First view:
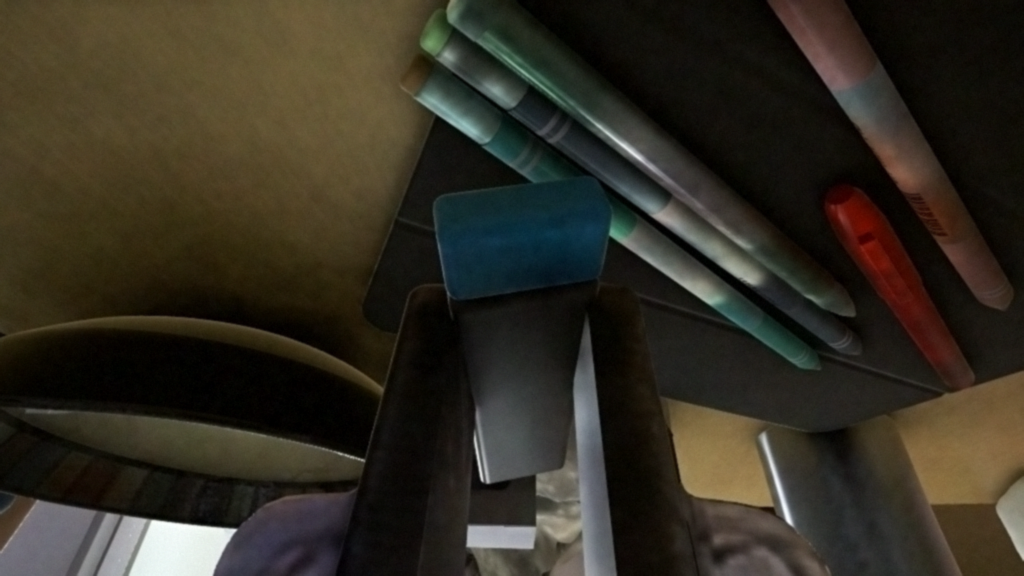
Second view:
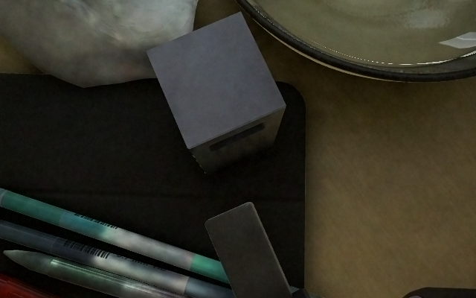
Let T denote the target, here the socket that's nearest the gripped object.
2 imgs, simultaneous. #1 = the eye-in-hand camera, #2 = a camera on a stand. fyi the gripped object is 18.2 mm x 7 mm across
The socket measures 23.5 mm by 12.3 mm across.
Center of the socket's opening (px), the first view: (466, 464)
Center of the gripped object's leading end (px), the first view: (520, 462)
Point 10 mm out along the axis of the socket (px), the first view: (462, 453)
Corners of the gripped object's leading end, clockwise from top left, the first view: (476, 454), (557, 439), (565, 470), (481, 487)
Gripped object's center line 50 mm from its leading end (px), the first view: (521, 325)
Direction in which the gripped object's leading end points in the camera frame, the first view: [0.01, 0.65, 0.76]
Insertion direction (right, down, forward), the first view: [0.02, 0.58, 0.81]
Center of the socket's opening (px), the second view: (237, 137)
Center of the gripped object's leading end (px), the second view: (227, 211)
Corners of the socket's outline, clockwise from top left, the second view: (208, 146), (266, 120), (265, 128), (210, 152)
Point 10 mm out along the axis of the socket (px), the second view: (248, 160)
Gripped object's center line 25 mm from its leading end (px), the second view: (256, 277)
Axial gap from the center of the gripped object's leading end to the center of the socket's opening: 24 mm
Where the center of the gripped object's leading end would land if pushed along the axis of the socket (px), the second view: (201, 149)
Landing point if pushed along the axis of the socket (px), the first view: (521, 489)
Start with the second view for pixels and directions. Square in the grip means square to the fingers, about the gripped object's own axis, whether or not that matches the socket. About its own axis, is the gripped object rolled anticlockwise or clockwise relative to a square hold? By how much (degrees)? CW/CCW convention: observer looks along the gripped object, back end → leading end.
Anticlockwise, 13.3°
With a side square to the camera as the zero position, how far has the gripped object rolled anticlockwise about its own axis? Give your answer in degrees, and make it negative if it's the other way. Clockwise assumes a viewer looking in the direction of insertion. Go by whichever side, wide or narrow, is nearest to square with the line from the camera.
+13.8
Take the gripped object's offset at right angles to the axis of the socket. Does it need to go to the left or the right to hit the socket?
right
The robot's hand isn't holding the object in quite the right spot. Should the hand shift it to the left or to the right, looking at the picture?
It should shift it to the right.
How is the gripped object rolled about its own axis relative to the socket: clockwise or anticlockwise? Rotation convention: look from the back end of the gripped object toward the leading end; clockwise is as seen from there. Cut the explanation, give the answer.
Anticlockwise
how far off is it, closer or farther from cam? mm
closer, 6 mm
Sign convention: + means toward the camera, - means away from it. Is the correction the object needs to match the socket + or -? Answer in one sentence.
The correction is -.
